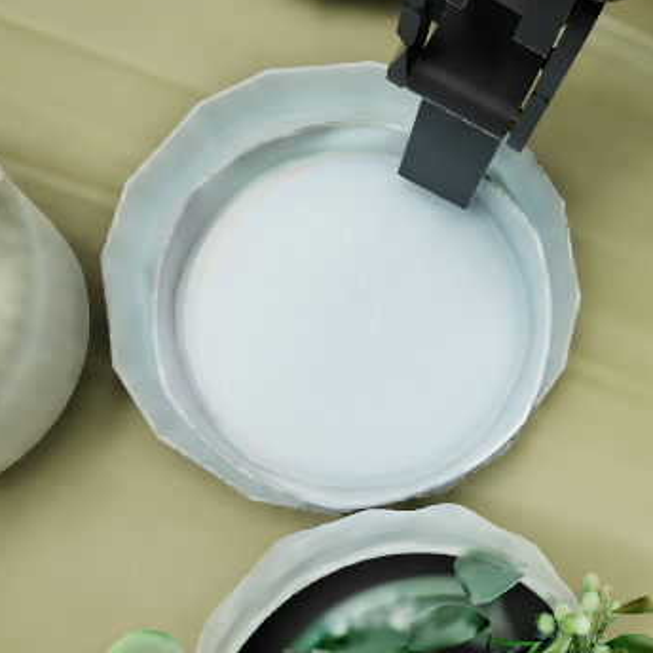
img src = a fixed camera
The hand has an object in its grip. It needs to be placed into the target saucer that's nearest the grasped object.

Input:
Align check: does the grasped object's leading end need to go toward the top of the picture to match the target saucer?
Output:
Yes
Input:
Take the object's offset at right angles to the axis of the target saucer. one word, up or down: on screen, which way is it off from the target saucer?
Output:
down
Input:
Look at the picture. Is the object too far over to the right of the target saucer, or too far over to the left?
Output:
right
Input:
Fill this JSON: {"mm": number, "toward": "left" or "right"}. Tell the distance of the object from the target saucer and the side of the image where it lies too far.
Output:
{"mm": 2.2, "toward": "right"}
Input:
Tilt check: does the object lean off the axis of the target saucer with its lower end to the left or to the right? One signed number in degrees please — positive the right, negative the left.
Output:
-1
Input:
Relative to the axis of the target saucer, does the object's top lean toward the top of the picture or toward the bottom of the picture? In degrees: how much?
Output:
0°
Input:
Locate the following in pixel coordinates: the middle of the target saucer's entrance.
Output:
[354, 278]
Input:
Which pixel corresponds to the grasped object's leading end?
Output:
[360, 316]
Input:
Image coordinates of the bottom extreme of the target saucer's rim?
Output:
[344, 510]
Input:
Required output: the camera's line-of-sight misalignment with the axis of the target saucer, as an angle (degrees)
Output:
11°
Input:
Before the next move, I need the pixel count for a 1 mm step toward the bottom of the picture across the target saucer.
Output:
3.3
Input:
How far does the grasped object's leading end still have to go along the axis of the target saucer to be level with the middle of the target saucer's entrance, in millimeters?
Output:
Hard to tell when looking along the axis: probably 0 to 13 mm. A look from the side would settle it.
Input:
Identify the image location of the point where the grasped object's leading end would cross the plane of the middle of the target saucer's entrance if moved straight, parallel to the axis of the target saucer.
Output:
[360, 317]
